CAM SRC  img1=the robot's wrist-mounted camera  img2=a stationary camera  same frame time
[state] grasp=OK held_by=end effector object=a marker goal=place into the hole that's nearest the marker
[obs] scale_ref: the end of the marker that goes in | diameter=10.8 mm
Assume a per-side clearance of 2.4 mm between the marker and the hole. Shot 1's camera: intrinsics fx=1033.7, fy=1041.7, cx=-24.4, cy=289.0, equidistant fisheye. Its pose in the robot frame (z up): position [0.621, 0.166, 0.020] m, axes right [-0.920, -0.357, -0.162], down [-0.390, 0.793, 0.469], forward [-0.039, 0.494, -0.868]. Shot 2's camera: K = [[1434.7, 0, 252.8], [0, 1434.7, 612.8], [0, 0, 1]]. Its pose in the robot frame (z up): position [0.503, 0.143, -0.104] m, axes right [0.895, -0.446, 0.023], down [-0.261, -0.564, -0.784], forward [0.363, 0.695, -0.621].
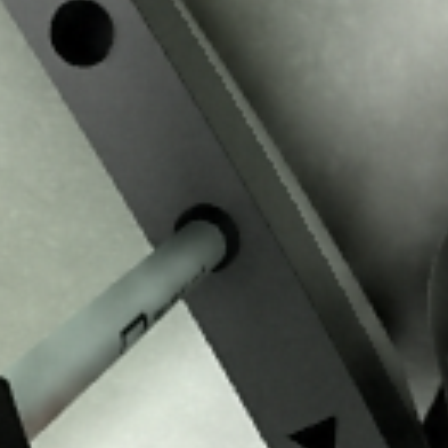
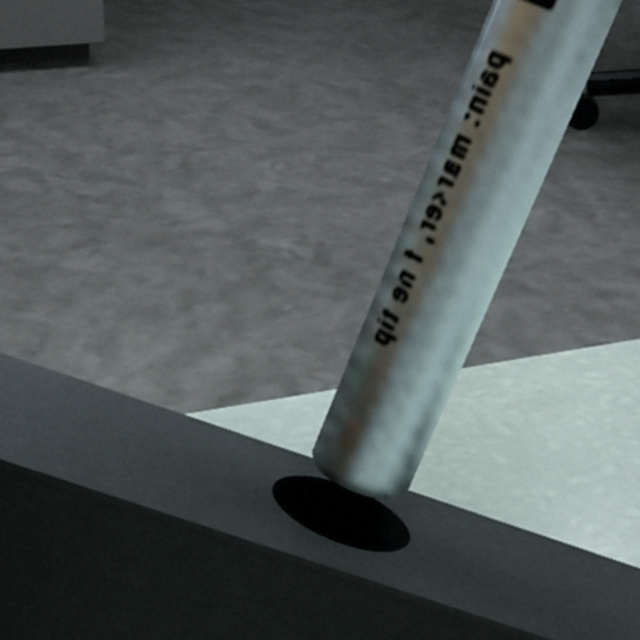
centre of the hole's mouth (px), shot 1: [206, 238]
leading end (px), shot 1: [203, 242]
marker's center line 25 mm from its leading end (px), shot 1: [163, 278]
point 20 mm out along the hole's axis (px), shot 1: [180, 264]
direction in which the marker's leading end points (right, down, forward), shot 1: [0.51, -0.32, 0.80]
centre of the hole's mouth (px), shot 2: [341, 512]
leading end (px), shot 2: [356, 478]
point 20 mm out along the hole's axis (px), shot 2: [412, 340]
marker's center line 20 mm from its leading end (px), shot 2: [431, 299]
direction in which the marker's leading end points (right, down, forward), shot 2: [-0.34, 0.84, 0.42]
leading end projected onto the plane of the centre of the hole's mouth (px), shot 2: [341, 515]
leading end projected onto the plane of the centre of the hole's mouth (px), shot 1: [208, 237]
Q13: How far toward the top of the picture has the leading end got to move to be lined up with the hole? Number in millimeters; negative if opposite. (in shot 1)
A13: -0.4
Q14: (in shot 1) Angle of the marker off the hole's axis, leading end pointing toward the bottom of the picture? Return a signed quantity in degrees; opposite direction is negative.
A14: -1
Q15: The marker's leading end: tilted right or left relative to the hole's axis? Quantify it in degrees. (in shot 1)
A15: 3° right
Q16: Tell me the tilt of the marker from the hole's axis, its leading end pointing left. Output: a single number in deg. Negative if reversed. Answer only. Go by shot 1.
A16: -3
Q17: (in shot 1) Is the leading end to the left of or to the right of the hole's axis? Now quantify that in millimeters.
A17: 0.6 mm right
